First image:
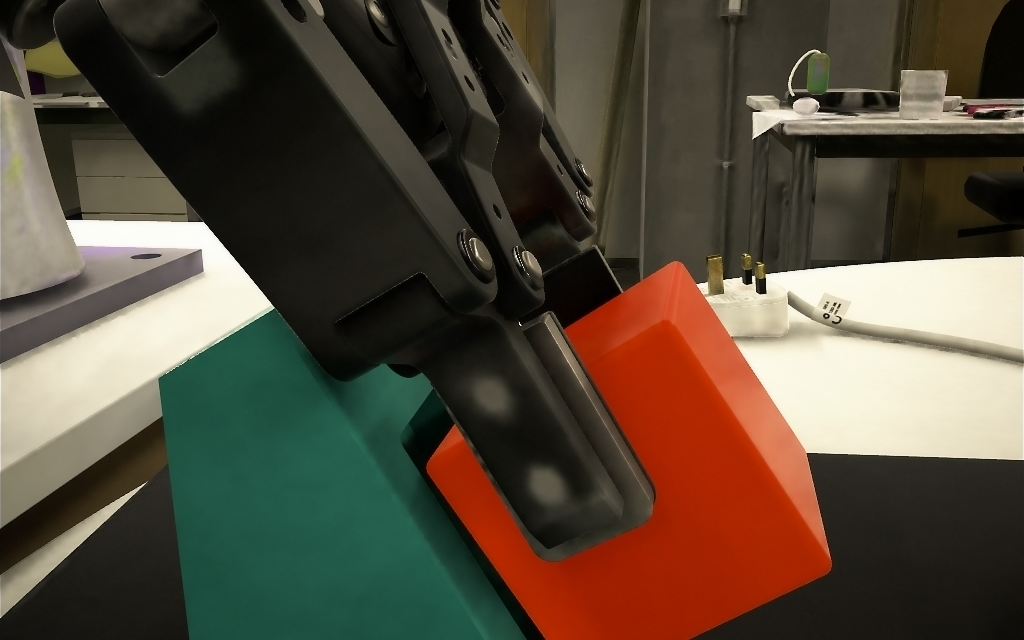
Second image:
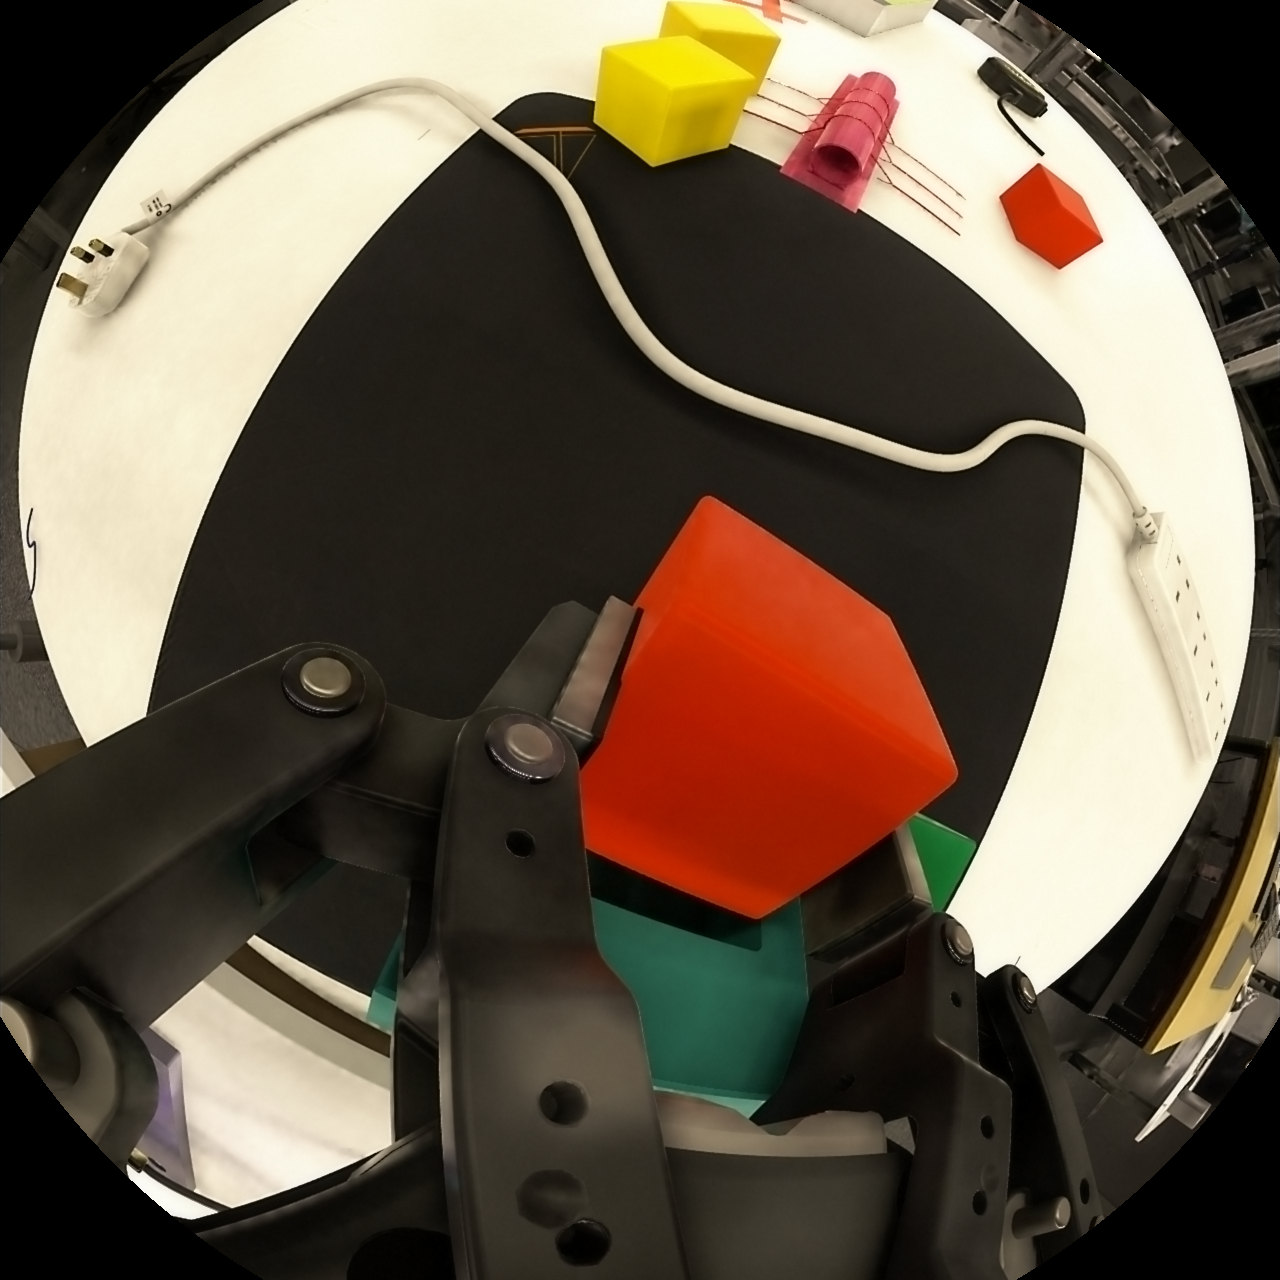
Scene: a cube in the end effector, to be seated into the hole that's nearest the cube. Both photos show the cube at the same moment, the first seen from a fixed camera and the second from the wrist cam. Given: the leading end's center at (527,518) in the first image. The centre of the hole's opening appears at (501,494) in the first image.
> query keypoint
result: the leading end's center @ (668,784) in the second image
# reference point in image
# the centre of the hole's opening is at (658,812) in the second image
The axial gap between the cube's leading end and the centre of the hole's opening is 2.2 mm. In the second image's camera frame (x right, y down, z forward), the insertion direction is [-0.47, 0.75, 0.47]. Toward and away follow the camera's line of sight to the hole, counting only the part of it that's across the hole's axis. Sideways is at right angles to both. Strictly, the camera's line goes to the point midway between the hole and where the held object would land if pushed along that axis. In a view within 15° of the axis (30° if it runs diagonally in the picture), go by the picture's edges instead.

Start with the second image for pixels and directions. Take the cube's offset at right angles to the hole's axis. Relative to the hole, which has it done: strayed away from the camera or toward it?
away

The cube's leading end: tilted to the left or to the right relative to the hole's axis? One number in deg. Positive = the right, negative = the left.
-3

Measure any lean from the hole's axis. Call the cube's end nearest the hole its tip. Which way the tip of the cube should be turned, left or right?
It should be turned to the right.

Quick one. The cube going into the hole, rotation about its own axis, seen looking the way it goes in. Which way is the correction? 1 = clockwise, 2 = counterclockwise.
2

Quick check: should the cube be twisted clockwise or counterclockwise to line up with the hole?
counterclockwise

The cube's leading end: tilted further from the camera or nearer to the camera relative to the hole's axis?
Further

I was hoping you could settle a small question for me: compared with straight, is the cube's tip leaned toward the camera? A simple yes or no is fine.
No
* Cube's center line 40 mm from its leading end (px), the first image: (701,422)
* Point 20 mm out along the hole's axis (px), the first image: (588,451)
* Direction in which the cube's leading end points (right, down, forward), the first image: [-0.80, 0.51, 0.31]
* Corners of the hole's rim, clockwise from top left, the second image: (575,688), (752,776), (762,954), (507,860)
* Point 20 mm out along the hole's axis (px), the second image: (712,750)
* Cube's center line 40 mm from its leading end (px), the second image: (787,653)
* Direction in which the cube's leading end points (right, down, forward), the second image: [-0.48, 0.71, 0.52]
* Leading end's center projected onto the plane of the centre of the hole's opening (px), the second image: (663,790)
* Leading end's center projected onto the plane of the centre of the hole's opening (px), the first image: (518,523)
